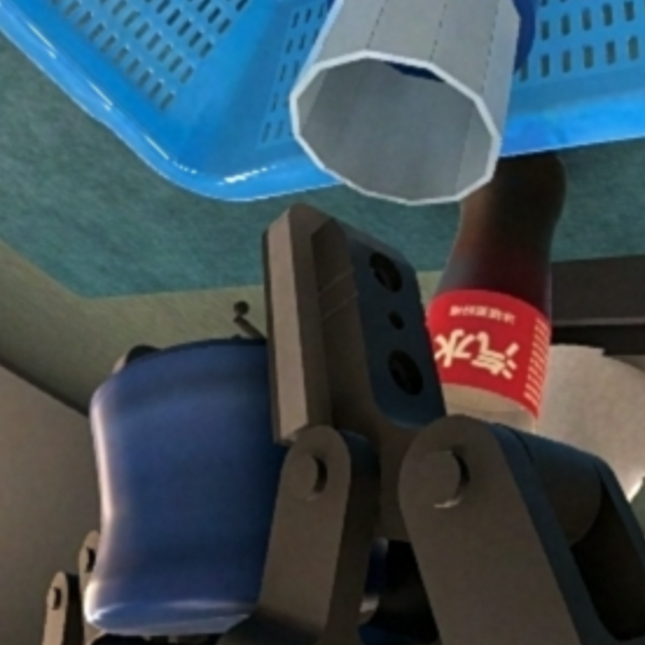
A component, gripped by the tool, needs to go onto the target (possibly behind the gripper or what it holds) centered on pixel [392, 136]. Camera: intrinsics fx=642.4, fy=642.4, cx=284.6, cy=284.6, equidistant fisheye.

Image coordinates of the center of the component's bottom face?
[223, 395]
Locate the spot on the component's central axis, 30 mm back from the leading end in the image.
[241, 570]
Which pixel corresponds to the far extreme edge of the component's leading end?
[220, 437]
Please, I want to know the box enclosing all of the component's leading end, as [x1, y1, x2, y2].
[102, 337, 341, 437]
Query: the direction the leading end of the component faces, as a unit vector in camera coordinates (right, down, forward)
[-0.13, -0.83, 0.54]
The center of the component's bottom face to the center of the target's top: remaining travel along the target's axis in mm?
48 mm
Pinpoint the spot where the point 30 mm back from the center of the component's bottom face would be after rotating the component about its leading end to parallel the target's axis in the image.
[158, 560]
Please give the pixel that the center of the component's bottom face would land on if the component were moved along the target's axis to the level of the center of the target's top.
[309, 179]
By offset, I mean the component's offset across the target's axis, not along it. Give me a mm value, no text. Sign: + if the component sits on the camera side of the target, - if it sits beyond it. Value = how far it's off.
-21
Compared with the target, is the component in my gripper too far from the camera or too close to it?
It's too far from the camera.
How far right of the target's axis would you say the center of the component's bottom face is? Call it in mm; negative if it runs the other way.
-12
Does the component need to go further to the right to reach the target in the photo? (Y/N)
Y
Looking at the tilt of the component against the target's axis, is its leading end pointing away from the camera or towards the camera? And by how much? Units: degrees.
away, 10 degrees
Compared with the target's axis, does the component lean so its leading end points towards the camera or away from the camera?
away
